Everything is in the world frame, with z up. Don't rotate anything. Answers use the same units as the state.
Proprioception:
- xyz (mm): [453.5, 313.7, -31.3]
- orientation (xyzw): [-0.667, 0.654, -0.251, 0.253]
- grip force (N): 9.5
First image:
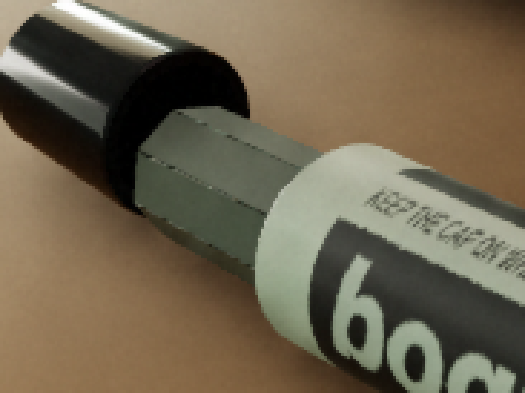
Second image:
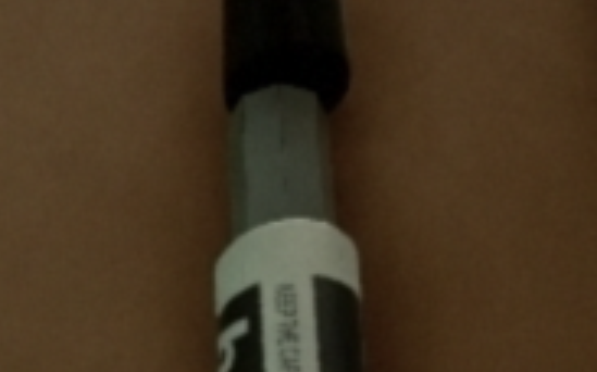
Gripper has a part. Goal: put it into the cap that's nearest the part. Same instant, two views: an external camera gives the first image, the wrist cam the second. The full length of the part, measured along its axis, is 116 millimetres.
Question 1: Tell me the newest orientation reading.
[-0.667, 0.654, -0.251, 0.253]
